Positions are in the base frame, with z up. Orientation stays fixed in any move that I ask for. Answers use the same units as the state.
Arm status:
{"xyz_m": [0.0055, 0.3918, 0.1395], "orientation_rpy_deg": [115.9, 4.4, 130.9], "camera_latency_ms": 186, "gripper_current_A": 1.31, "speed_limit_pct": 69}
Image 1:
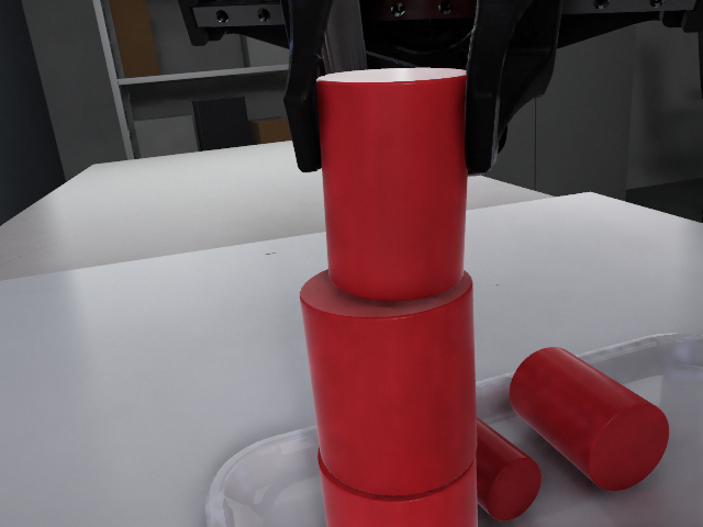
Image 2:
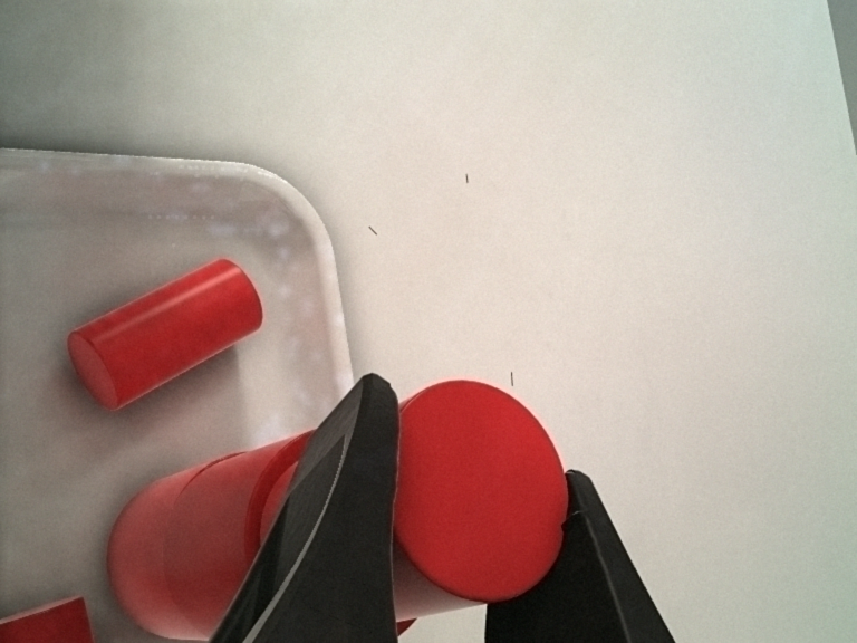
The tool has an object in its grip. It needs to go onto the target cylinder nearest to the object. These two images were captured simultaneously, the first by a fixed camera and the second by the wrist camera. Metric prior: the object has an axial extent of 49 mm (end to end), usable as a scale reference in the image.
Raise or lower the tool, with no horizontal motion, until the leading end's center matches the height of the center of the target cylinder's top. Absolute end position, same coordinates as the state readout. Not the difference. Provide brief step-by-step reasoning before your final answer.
Now at [0.0055, 0.3918, 0.1395]
Move by [0.0000, 0.0000, -0.0025]
x: 0.0055 + 0.0000 = 0.0055
y: 0.3918 + 0.0000 = 0.3918
z: 0.1395 - 0.0025 = 0.1370
Answer: [0.0055, 0.3918, 0.1370]
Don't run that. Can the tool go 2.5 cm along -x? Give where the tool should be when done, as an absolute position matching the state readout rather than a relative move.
[-0.0195, 0.3918, 0.1395]
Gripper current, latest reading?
1.31 A
